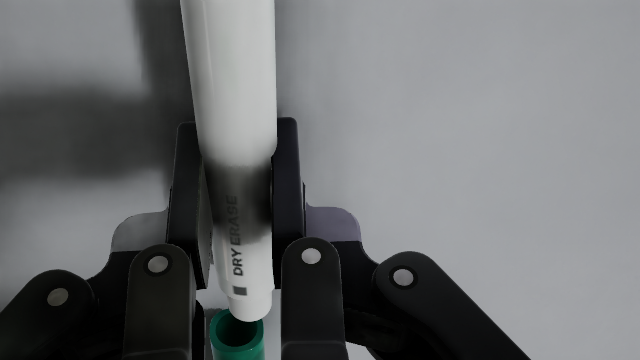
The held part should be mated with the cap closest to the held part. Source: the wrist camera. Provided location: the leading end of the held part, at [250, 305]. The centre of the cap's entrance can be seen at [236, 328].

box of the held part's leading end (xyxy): [228, 287, 271, 323]
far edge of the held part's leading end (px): [248, 287]
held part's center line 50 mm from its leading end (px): [241, 186]
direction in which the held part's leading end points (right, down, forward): [-0.03, 0.73, 0.68]
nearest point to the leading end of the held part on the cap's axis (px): [232, 286]
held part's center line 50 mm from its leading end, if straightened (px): [241, 186]
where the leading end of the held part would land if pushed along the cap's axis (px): [253, 347]
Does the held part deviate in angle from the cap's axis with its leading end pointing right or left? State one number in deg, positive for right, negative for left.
0.0
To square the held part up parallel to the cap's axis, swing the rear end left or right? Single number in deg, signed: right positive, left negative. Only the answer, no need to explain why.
0.0
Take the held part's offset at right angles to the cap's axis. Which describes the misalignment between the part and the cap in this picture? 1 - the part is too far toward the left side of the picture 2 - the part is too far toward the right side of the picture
2
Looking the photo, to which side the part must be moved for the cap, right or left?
Left
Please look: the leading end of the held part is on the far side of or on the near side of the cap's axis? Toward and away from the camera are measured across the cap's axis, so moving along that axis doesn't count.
near side
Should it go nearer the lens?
No
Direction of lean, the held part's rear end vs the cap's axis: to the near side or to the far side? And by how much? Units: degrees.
far side, 0.1°
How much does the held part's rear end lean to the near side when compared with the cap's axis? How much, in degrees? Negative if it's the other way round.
-0.1
